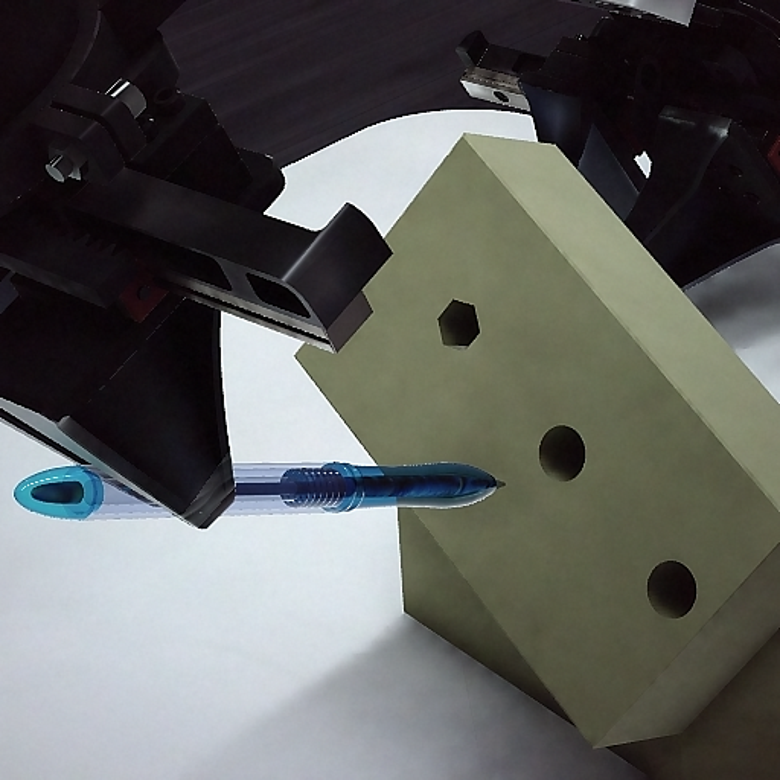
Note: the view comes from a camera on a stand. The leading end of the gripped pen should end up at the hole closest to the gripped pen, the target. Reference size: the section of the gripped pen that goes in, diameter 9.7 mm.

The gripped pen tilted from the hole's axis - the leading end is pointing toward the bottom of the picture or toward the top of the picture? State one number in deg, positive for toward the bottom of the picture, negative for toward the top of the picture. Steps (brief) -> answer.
Leading end at (505,484)
50 mm back along its center line: (352,487)
If it were straight, that would be at (362,489)
The difference has a component of 2.9 px toward the top of the picture
At about 4.86 px/mm, that's 2.9 / 4.86 = 0.6 mm
Its rear end leans asin(0.6 / 50) = 1° that way, so its leading end points toward the bottom of the picture
So: 1

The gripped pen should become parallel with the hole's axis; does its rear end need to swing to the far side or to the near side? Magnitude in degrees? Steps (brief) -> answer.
If it were straight, the gripped pen would be seen about 36° from end-on
It's seen about 39° from end-on
Its rear end leans 39 - 36 = 3° to the far side, so its leading end points to the near side
So: 3 deg to the near side

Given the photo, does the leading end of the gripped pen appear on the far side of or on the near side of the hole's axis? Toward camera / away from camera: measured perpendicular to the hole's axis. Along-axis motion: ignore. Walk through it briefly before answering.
Leading end at (505,484), hole at (562,453)
Gap along the axis ≈ 18.8 mm
Pushed straight in, it lands at (554,482)
Its miss has a component of 8.8 px to the far side
Scale that way ≈ 3.66 px/mm
Offset = 8.8 / 3.66 = 2.4 mm
So: far side

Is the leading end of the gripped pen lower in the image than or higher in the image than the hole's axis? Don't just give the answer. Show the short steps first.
Leading end at (505,484), hole at (562,453)
Gap along the axis ≈ 18.8 mm
Pushed straight in, it lands at (554,482)
Its miss has a component of 28.3 px toward the bottom of the picture
Scale that way ≈ 4.44 px/mm
Offset = 28.3 / 4.44 = 6.4 mm
So: lower

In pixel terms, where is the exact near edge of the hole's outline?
(585,452)

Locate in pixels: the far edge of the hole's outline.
(538,454)

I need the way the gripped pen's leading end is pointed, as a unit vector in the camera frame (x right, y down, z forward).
[0.66, 0.01, 0.75]
